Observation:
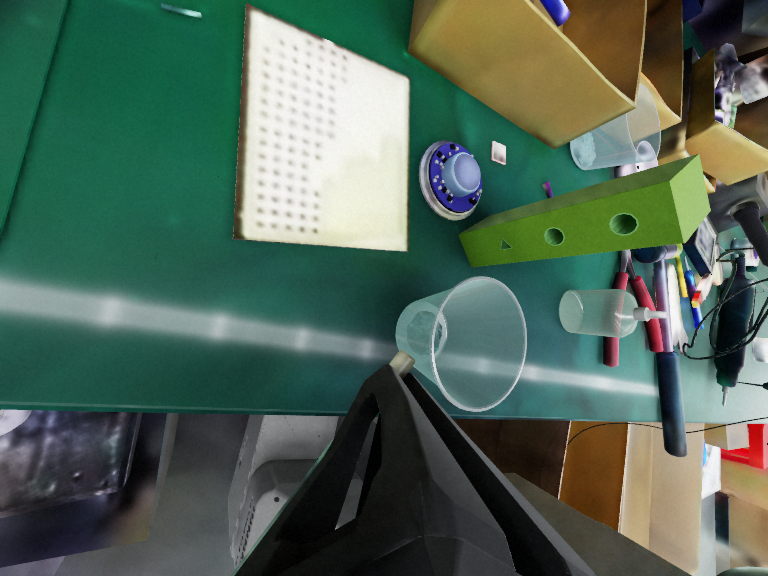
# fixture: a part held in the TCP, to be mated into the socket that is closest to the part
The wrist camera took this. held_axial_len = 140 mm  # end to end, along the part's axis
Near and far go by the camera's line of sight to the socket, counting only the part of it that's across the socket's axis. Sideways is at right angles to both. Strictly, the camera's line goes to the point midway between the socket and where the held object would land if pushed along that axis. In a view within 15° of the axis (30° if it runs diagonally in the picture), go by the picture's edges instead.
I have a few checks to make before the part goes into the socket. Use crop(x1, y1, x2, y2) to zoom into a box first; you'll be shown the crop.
crop(370, 210, 600, 440)
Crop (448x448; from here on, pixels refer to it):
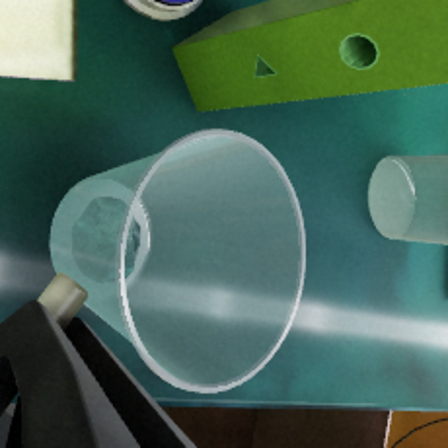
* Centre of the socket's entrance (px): [358, 51]
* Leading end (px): [75, 282]
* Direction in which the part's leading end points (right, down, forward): [0.61, -0.77, 0.17]
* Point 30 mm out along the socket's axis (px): [305, 92]
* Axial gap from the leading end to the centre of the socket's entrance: 123.6 mm
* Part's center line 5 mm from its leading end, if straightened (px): [58, 295]
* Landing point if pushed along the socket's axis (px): [362, 55]
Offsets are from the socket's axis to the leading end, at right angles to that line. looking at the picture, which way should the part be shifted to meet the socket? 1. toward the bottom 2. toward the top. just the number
2
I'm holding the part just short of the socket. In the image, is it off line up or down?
down
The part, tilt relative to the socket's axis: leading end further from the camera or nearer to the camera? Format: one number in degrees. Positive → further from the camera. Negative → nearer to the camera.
-20
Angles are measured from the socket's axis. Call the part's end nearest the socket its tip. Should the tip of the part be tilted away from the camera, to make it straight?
Yes
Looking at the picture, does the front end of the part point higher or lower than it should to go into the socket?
higher
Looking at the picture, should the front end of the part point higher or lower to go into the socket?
lower
